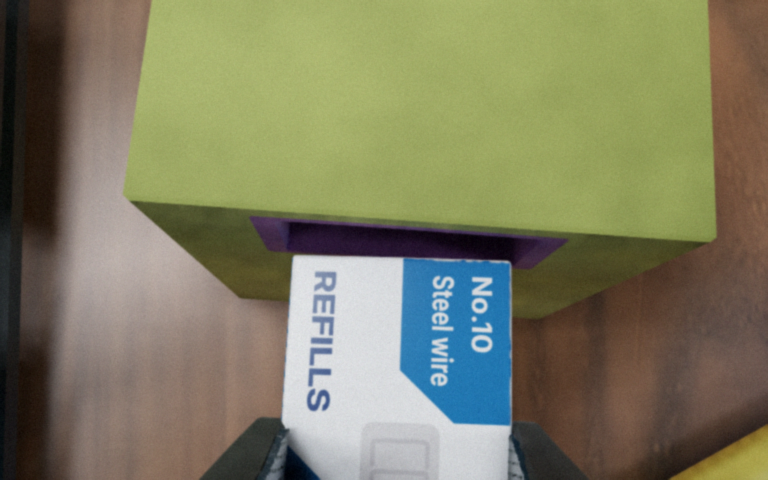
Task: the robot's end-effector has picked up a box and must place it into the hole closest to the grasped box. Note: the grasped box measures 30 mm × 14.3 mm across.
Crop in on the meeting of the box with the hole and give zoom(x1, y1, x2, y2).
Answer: zoom(160, 10, 630, 480)
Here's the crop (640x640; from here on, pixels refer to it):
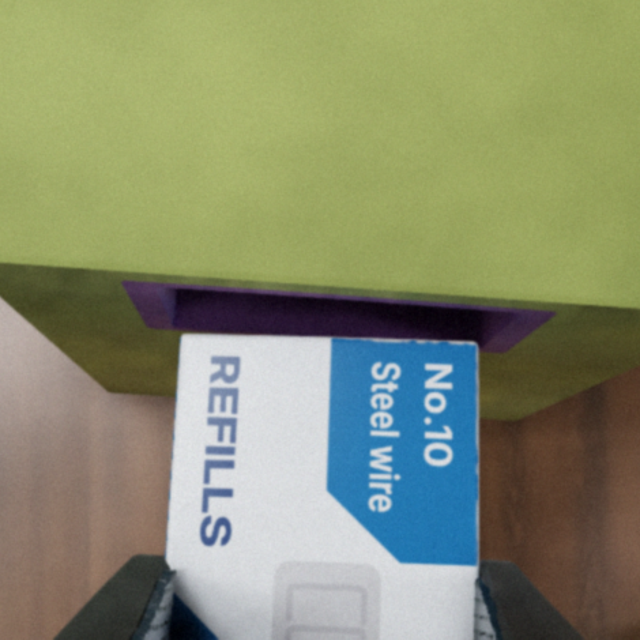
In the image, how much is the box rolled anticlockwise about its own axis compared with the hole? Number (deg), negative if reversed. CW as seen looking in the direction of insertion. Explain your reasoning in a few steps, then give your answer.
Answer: Across its leading end, its midline runs from [189, 345] to [470, 353]
Matched to the hole, that would run from [188, 343] to [468, 355]
So it's rolled about 4° anticlockwise
Answer: 4
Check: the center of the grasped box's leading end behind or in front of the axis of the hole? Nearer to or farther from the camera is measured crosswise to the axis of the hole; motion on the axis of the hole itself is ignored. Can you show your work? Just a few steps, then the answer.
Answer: Leading end at [329, 349], hole at [333, 320]
Gap along the axis ≈ 2.4 mm
Pushed straight in, it lands at [330, 328]
Its miss has a component of 7.6 px away from the viewer
Scale that way ≈ 1.99 px/mm
Offset = 7.6 / 1.99 = 3.8 mm
Answer: behind
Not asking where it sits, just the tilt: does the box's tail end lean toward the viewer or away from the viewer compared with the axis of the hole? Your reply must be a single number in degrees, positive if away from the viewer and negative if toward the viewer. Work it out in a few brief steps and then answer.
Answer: If it were straight, the box would be seen about 79° from end-on
It's seen about 79° from end-on
Its tail end leans 79 - 79 = 0°
Answer: 0
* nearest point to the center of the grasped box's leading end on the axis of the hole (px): [331, 342]
